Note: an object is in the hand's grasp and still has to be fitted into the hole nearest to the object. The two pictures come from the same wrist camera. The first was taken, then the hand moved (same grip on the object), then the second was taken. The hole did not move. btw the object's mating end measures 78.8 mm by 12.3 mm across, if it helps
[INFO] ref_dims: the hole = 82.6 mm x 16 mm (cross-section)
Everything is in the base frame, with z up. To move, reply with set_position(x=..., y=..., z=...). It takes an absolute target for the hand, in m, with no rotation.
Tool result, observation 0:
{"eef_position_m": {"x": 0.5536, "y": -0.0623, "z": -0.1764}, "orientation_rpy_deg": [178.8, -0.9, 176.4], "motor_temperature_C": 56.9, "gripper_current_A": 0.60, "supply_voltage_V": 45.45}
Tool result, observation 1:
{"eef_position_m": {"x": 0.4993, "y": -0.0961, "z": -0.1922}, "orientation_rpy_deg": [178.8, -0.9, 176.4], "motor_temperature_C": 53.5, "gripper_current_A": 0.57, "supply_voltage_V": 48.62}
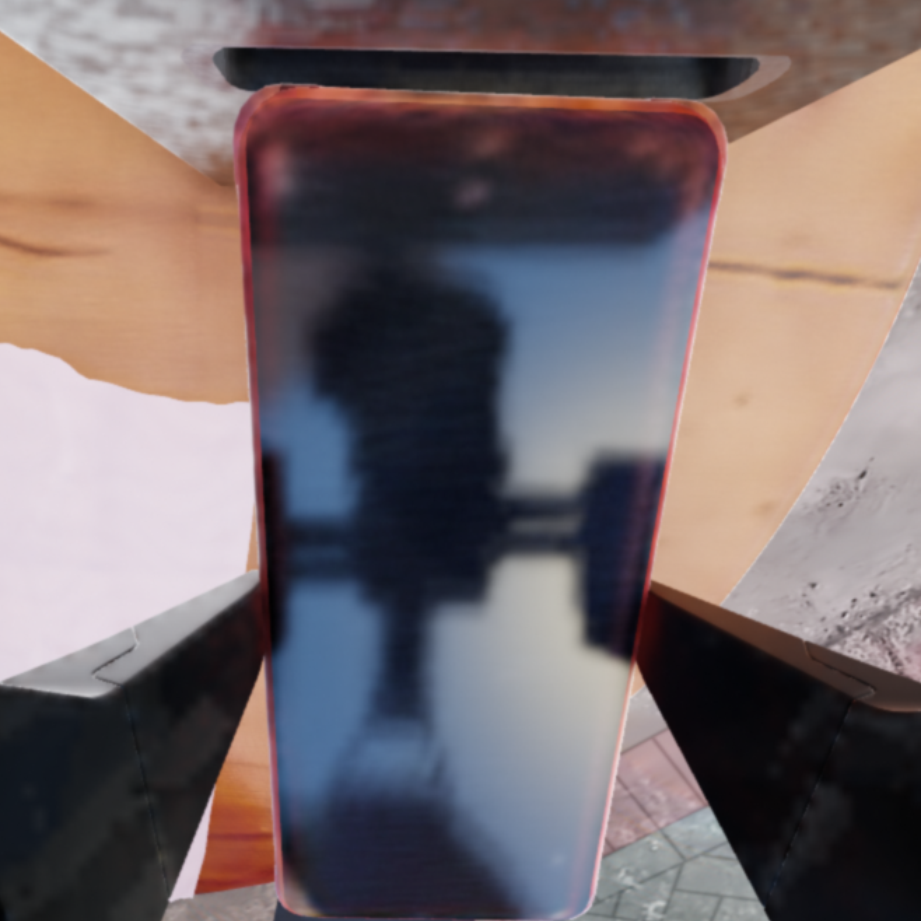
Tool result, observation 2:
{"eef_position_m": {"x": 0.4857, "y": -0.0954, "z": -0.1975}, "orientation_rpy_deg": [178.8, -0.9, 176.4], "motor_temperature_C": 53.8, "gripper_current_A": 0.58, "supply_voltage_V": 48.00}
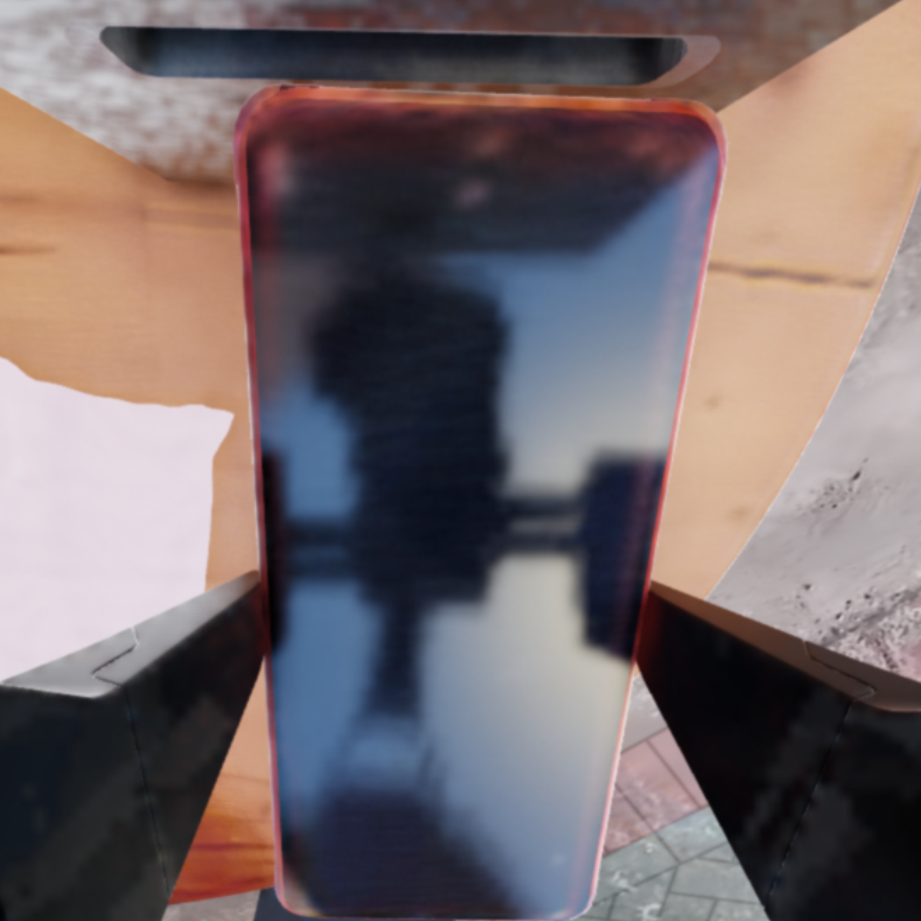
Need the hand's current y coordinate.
-0.0954
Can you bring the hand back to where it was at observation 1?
set_position(x=0.4993, y=-0.0961, z=-0.1922)
